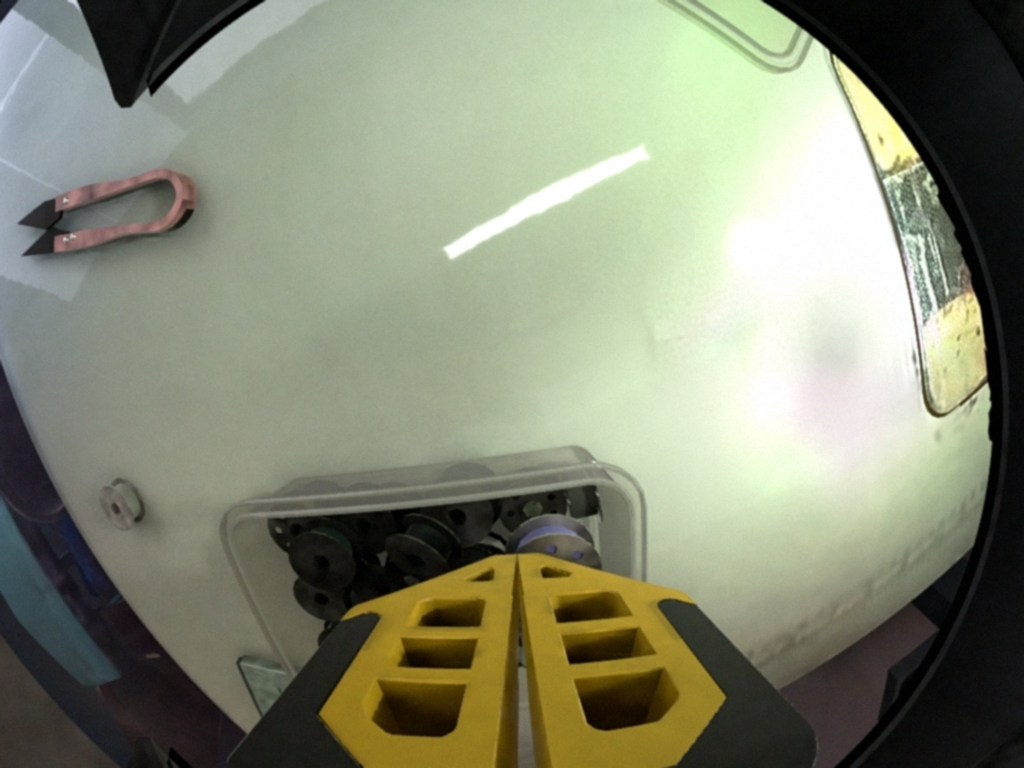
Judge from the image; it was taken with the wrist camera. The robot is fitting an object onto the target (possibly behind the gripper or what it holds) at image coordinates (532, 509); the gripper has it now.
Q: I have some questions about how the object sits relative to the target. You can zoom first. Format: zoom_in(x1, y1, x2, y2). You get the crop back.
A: zoom_in(450, 390, 700, 640)
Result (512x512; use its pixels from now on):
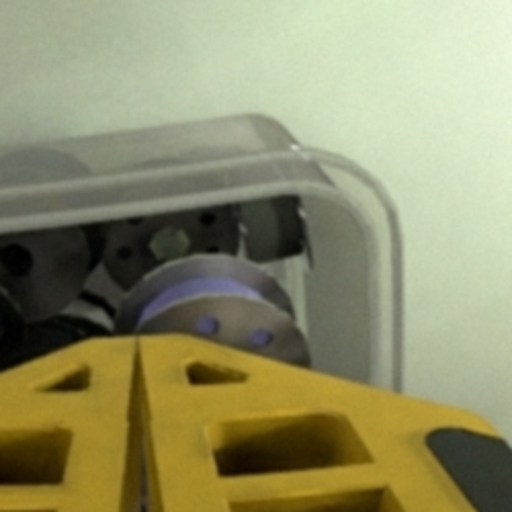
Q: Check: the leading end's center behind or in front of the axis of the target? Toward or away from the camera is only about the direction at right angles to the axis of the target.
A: in front
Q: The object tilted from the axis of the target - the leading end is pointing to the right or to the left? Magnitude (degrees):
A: 1° left
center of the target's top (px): (169, 244)
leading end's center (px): (204, 334)
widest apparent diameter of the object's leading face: 184 px
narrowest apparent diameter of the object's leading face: 149 px
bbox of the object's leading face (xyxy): [112, 254, 295, 405]
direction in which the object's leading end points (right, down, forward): [-0.04, -0.22, 0.98]
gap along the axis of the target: 33.8 mm
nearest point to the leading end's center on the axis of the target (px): (190, 382)
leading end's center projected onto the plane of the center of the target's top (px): (180, 203)
